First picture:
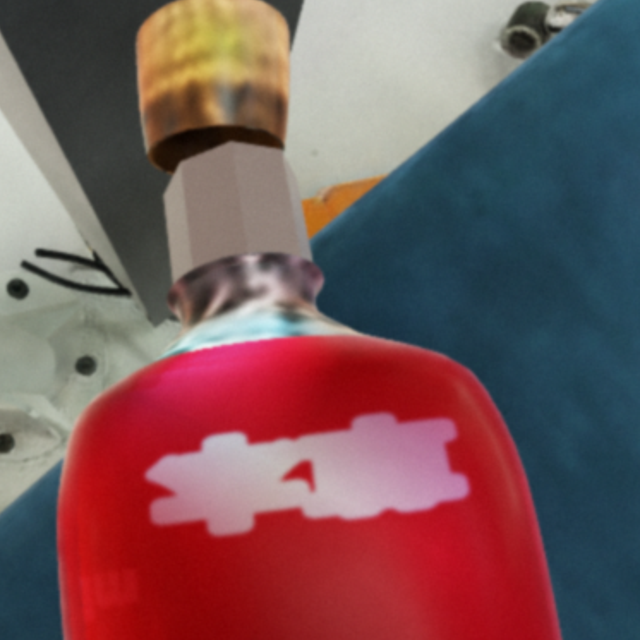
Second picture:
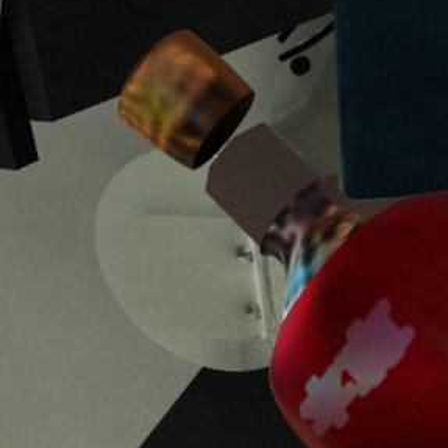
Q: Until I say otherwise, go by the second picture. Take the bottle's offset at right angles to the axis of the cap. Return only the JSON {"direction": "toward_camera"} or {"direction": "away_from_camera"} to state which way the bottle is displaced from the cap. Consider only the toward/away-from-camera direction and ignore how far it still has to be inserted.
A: {"direction": "toward_camera"}
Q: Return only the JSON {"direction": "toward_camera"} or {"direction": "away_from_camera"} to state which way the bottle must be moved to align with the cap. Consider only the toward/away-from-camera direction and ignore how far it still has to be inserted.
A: {"direction": "away_from_camera"}
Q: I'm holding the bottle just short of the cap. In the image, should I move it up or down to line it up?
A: up
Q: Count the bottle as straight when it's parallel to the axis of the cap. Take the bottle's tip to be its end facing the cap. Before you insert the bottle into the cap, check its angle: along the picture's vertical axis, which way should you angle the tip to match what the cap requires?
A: Down
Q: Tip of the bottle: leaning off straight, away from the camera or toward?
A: Away
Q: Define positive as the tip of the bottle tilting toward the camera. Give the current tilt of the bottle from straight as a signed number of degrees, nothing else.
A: -16.9
